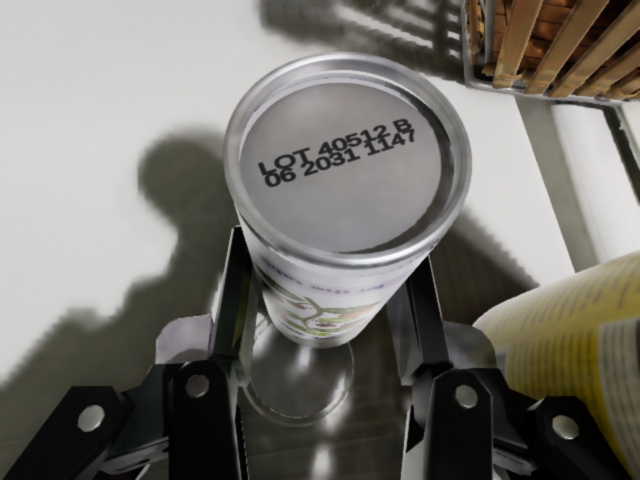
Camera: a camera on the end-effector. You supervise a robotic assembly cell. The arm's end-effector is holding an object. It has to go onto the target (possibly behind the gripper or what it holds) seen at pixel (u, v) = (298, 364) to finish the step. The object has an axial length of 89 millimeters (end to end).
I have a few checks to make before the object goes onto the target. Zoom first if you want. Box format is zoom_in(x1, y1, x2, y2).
zoom_in(150, 110, 510, 470)
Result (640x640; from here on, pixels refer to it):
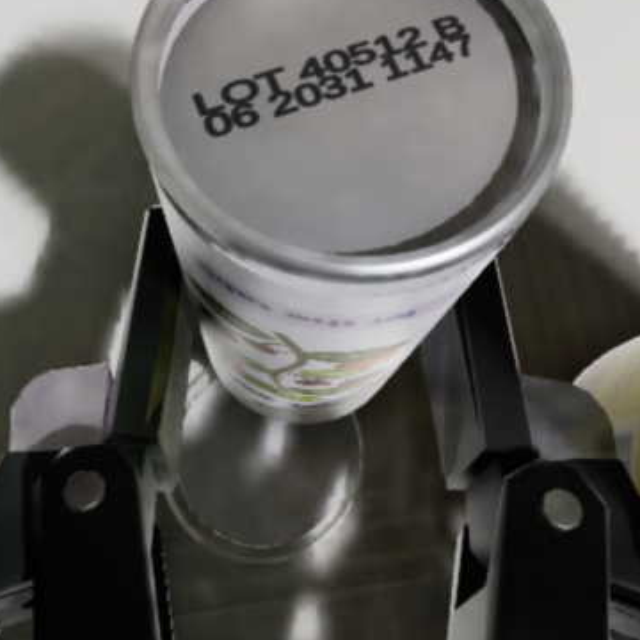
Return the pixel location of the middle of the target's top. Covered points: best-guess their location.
[264, 451]
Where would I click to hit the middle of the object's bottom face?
[303, 322]
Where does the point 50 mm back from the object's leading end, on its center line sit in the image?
[321, 232]
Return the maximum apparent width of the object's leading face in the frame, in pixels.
197 px
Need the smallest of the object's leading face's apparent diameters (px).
191 px
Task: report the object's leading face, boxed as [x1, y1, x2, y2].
[204, 231, 400, 423]
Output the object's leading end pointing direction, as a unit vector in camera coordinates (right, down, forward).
[-0.05, 0.37, 0.93]
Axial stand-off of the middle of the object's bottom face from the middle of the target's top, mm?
Hard to tell when looking along the axis: about 0 to 10 mm. A side view would help.
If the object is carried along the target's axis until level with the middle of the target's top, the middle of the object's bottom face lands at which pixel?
[301, 325]
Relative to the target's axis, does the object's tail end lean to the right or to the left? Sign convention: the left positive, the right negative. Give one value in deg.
6
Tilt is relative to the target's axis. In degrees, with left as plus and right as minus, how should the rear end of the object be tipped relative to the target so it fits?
-6°
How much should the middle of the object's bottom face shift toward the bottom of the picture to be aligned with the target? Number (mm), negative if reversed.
25
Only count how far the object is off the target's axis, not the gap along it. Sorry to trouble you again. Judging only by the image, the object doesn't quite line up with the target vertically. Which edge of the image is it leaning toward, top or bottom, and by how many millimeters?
Top, 25 mm
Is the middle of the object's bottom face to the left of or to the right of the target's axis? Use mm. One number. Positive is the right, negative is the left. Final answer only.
7
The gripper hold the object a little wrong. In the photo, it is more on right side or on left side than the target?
Right side
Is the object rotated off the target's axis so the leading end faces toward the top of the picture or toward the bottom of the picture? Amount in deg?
down, 1°
